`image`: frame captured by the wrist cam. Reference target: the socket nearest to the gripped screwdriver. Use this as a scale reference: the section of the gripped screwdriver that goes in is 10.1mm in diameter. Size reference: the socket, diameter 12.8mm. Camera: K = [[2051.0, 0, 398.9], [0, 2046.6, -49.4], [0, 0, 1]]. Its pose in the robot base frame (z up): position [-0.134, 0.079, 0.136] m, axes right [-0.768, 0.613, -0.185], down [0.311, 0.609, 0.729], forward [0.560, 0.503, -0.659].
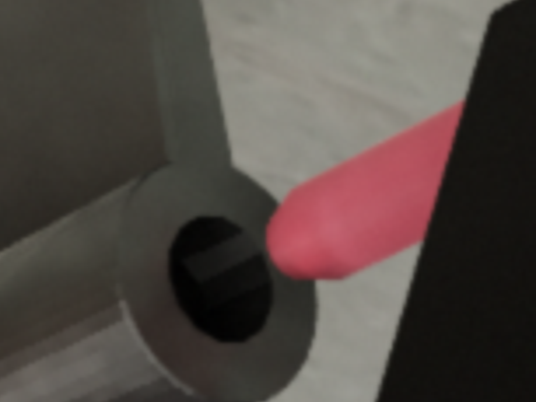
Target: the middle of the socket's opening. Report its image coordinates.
(221, 278)
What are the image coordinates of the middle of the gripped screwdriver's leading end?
(293, 245)
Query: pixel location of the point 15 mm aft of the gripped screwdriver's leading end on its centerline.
(399, 194)
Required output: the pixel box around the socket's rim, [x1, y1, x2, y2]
[168, 216, 272, 342]
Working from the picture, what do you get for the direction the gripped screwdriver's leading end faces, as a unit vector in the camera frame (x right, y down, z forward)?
[-0.68, 0.40, 0.62]
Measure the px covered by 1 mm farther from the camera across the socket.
7.7
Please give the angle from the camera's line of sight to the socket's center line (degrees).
43°
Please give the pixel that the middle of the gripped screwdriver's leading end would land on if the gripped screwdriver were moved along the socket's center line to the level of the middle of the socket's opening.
(254, 263)
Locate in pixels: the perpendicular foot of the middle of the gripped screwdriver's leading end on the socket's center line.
(260, 259)
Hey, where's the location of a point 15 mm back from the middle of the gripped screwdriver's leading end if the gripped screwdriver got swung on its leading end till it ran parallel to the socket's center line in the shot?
(398, 195)
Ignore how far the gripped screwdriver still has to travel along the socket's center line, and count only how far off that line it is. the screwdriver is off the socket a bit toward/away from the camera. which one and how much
away, 4.7 mm
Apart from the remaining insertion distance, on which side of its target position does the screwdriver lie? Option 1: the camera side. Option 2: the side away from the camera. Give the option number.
2
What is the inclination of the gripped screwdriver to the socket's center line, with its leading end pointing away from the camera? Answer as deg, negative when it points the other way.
0
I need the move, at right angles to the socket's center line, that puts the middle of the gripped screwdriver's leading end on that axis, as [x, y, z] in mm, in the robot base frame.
[0.4, -3.1, 3.6]
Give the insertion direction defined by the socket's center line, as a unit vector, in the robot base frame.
[0.99, 0.14, 0.00]
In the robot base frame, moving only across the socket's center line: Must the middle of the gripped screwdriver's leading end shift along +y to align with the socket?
no
